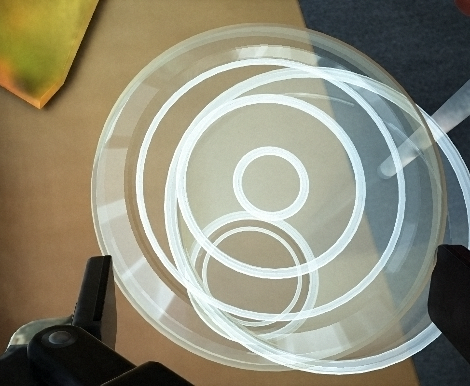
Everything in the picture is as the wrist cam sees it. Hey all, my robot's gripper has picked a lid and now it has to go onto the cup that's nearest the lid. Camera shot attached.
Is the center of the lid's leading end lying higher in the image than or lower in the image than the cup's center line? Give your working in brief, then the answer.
Leading end at (265, 190), cup at (324, 207)
Gap along the axis ≈ 7.3 mm
Pushed straight on, it lands at (260, 197)
Its miss has a component of 9.1 px toward the top of the picture
Scale that way ≈ 3.31 px/mm
Offset = 9.1 / 3.31 = 2.7 mm
So: Higher
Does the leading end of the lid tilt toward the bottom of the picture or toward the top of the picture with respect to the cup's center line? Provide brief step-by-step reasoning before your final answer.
Leading end at (265, 190)
10 mm back along its center line: (272, 181)
If it were straight, that would be at (272, 178)
The difference has a component of 2.6 px toward the bottom of the picture
At about 3.62 px/mm, that's 2.6 / 3.62 = 0.7 mm
Its rear end leans asin(0.7 / 10) = 4° that way, so its leading end points toward the top of the picture
So: Up
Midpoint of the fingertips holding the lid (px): (264, 263)
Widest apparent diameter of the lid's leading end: 351 px
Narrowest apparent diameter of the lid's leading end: 333 px
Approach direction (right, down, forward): [-0.03, 0.30, 0.95]
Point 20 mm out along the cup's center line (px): (347, 186)
